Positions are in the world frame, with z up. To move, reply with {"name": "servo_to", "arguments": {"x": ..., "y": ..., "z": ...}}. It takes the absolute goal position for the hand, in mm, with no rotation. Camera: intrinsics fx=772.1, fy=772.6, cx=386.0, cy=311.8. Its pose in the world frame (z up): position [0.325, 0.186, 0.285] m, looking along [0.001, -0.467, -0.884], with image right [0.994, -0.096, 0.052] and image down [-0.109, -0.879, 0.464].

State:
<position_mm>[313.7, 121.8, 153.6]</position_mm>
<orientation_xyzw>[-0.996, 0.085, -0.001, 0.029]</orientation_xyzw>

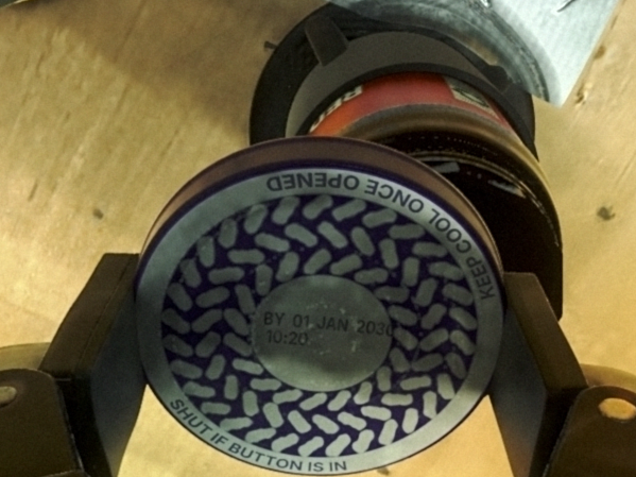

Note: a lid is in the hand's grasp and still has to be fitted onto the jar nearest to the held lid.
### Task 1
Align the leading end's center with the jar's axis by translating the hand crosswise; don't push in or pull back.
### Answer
{"name": "servo_to", "arguments": {"x": 335.8, "y": 107.2, "z": 153.6}}

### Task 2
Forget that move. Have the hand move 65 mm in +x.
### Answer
{"name": "servo_to", "arguments": {"x": 378.7, "y": 121.8, "z": 153.6}}
